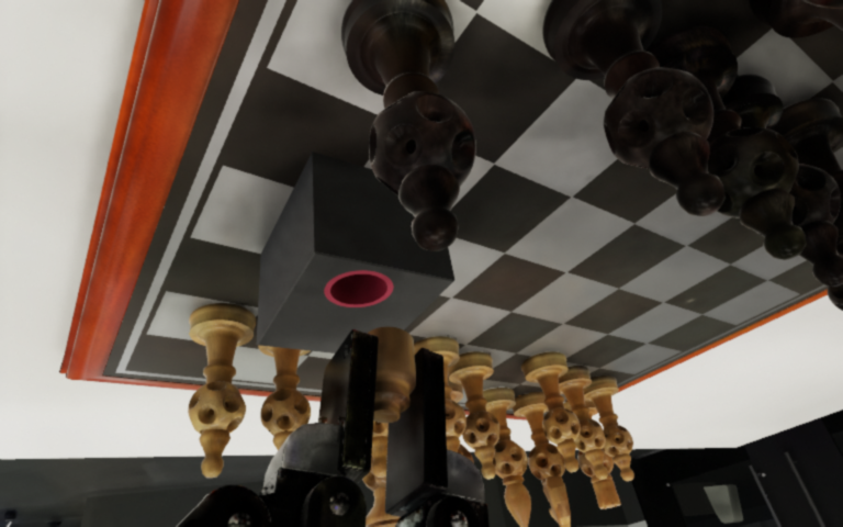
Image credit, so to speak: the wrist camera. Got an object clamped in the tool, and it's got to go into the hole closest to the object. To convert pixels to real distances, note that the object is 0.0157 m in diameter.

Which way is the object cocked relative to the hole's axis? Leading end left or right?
right

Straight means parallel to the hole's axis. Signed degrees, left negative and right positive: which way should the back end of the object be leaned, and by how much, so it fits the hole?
+8°

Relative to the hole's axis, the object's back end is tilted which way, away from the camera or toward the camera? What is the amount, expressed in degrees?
toward, 8°

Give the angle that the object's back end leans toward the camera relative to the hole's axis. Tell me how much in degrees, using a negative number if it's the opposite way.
8

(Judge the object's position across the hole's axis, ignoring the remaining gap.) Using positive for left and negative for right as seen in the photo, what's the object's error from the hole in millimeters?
-7.1 mm

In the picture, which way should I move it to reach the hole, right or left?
left

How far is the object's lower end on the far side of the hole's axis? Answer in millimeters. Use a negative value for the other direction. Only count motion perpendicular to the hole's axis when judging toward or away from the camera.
0.3

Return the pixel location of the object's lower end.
[388, 340]

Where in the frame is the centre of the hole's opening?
[359, 289]

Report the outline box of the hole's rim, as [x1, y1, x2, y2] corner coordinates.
[330, 274, 387, 304]

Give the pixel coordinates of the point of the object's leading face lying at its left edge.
[363, 340]

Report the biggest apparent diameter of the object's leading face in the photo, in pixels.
51 px

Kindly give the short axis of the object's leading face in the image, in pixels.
29 px

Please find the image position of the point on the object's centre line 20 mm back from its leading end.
[385, 404]

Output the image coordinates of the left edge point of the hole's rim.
[330, 292]

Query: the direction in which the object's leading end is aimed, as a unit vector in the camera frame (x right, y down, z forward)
[-0.01, -0.73, 0.68]

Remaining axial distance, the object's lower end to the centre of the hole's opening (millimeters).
17.6 mm

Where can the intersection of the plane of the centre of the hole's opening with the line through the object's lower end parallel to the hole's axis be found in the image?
[382, 288]
